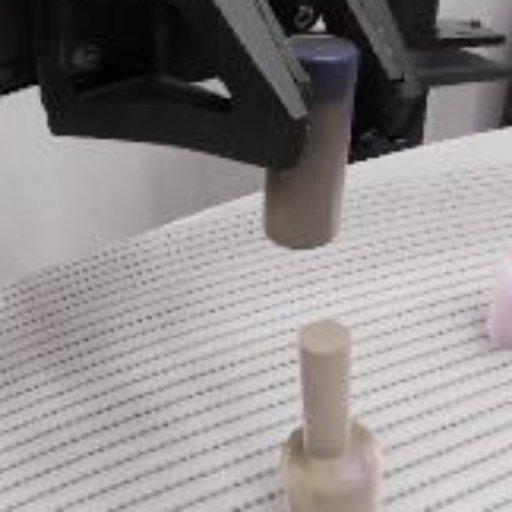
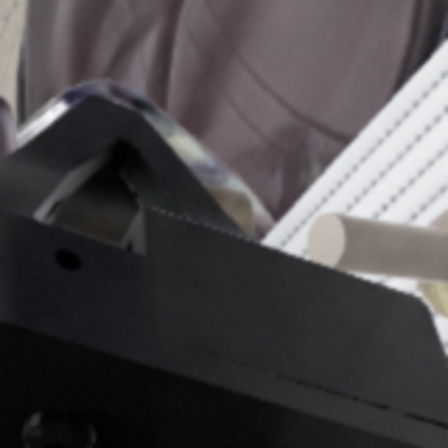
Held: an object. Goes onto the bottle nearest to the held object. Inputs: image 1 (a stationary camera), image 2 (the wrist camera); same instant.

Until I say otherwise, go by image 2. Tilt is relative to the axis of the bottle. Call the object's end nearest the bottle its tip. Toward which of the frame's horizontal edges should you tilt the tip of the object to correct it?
Toward the top edge
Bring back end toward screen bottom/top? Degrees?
Toward screen bottom, 5°
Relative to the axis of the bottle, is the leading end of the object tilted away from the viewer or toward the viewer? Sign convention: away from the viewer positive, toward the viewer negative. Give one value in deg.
-5
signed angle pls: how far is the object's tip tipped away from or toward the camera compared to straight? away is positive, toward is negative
-5°
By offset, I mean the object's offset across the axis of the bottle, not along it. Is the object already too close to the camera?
Yes
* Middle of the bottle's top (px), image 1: [324, 336]
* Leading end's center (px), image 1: [301, 229]
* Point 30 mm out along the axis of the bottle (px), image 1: [324, 213]
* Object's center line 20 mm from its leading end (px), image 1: [308, 140]
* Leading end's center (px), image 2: [234, 231]
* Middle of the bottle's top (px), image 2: [325, 241]
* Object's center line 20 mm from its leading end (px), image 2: [139, 210]
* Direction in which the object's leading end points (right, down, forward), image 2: [0.92, 0.20, 0.32]
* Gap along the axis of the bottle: 26 mm
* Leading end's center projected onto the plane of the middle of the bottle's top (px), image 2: [340, 244]
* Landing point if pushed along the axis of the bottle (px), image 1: [303, 332]
